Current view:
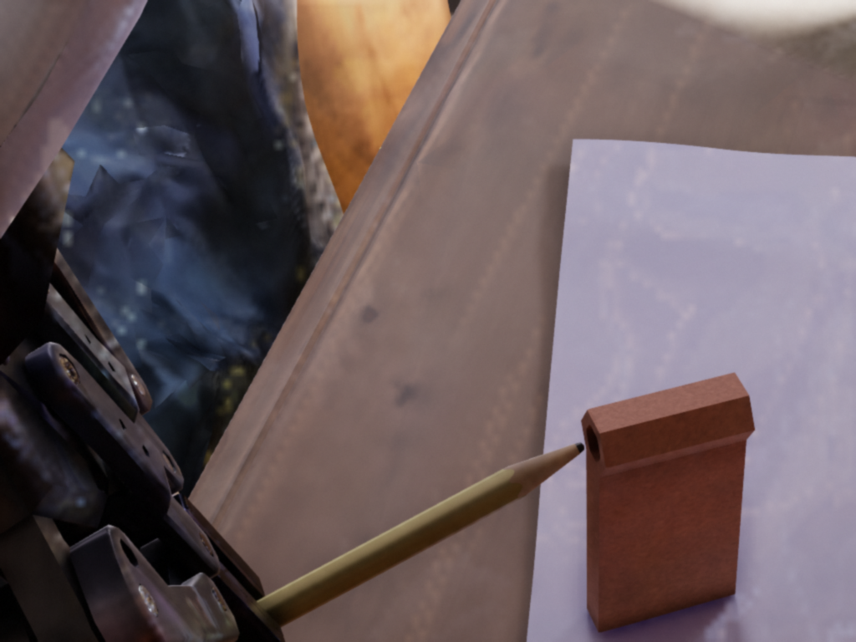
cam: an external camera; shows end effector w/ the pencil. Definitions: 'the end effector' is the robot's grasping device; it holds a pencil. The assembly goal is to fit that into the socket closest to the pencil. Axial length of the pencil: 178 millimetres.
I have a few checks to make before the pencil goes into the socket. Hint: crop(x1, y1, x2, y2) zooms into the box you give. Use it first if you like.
crop(460, 390, 640, 570)
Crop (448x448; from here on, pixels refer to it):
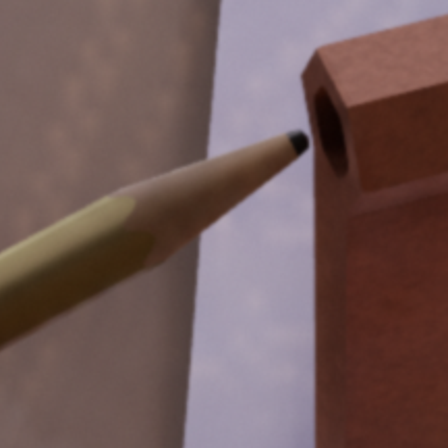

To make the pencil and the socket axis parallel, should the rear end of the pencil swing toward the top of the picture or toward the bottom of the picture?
Up

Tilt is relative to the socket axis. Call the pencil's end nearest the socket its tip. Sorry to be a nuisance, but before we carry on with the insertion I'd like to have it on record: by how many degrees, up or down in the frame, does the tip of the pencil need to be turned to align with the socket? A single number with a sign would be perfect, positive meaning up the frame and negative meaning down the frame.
-14°

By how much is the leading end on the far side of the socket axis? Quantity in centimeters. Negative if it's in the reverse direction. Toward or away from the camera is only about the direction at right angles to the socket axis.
+0.06

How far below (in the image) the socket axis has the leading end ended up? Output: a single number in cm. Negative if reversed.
-0.02

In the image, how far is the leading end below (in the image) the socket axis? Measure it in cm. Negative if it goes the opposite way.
-0.02

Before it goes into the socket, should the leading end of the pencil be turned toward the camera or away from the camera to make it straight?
away

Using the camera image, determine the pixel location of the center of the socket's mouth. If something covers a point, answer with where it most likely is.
[331, 133]

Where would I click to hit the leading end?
[308, 136]

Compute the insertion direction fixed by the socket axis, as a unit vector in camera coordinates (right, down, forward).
[0.96, -0.23, 0.19]

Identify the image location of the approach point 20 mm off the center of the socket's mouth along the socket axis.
[106, 190]

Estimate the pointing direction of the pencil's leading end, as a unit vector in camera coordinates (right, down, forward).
[0.88, -0.47, 0.01]

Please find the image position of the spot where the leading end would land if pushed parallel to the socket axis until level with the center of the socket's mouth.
[328, 131]

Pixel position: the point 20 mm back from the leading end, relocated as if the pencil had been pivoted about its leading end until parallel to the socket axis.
[84, 193]

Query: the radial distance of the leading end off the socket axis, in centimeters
0.06 cm
